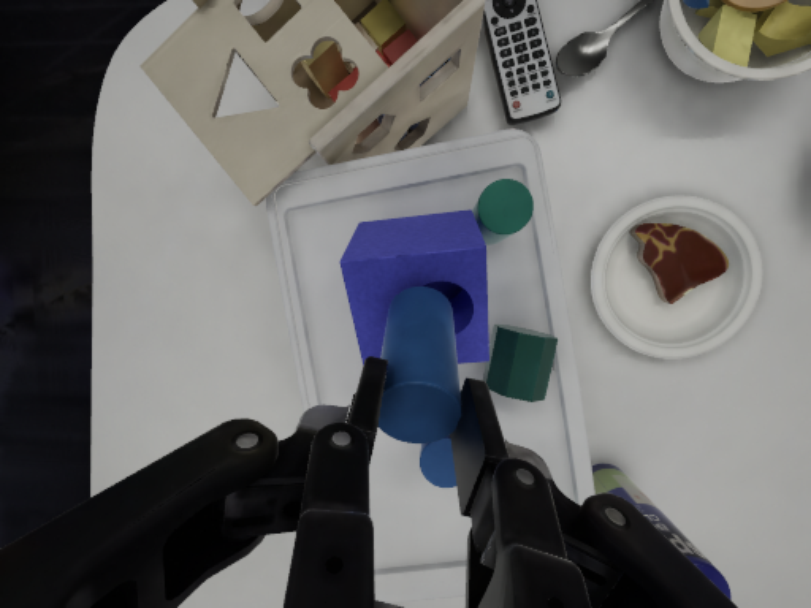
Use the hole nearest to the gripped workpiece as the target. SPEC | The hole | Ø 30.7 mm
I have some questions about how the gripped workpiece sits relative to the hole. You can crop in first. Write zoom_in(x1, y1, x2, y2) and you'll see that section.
zoom_in(330, 250, 540, 460)
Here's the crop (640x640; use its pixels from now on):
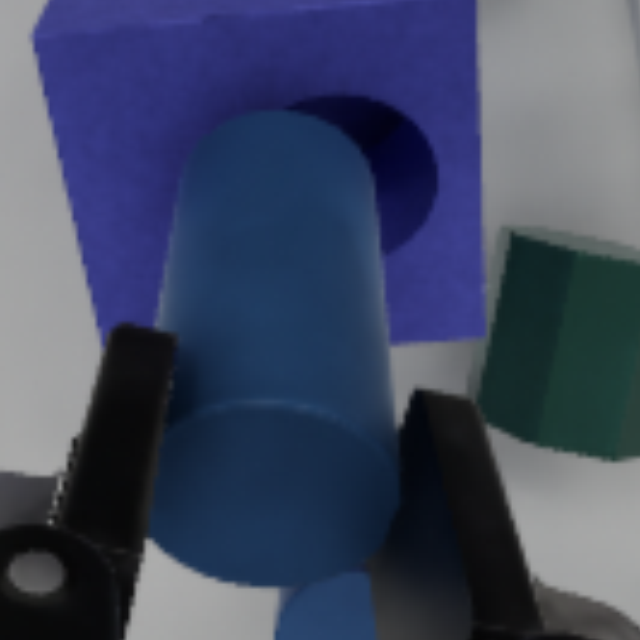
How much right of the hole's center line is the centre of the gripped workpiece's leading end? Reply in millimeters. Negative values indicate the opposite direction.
-9.4
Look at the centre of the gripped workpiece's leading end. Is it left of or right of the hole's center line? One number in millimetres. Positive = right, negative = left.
-9.4
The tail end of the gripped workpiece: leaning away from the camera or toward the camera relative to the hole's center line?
away
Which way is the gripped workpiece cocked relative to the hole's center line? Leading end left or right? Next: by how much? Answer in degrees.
right, 1°
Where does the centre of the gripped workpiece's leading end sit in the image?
(276, 192)
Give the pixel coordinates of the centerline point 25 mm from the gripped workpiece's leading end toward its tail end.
(272, 297)
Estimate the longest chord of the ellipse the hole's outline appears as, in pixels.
200 px
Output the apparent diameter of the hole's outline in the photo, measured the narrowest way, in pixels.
171 px
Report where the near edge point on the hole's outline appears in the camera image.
(336, 94)
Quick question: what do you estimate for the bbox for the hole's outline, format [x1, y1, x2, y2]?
[239, 94, 438, 266]
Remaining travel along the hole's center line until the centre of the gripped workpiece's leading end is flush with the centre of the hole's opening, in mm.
3.8 mm
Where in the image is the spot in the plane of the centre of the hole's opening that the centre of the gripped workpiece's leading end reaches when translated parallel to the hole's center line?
(276, 180)
